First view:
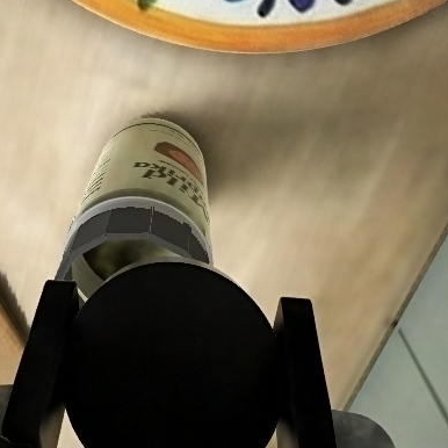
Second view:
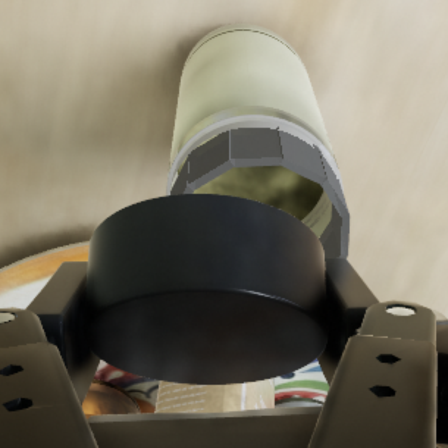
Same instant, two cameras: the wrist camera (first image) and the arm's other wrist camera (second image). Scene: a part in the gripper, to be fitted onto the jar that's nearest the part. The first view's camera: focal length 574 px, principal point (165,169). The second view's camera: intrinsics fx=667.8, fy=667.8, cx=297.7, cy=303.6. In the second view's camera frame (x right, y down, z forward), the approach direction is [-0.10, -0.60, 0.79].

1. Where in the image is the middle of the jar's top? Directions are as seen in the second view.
(260,241)
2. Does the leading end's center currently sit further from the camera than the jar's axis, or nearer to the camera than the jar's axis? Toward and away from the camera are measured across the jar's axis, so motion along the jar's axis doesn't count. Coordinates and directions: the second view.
Nearer
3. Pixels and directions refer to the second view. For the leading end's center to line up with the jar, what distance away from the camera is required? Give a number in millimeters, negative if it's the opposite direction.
5
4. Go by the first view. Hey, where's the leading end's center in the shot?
(172,356)
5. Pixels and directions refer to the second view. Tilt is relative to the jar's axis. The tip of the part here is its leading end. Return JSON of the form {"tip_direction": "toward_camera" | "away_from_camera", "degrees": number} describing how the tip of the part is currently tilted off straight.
{"tip_direction": "toward_camera", "degrees": 27}
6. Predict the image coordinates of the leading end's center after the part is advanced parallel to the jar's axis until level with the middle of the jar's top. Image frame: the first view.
(173,320)
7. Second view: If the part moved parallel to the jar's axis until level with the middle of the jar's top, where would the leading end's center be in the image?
(210,224)
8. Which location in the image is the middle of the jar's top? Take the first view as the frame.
(131,304)
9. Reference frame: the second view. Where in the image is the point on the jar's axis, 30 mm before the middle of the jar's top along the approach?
(268,320)
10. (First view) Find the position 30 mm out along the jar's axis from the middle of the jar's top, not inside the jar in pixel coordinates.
(118,380)
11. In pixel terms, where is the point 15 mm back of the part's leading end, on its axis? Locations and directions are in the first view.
(172,370)
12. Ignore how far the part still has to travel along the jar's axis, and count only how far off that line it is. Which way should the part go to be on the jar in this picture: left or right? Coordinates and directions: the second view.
right
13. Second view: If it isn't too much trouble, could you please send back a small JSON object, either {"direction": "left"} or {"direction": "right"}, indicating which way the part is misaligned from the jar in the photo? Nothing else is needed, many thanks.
{"direction": "left"}
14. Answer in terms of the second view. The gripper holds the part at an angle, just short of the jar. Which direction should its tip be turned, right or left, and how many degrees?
Left, 2 degrees
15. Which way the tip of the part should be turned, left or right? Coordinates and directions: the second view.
It should be turned to the left.
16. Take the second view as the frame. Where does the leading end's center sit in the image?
(209,260)
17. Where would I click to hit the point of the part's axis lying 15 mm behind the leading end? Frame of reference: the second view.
(209,324)
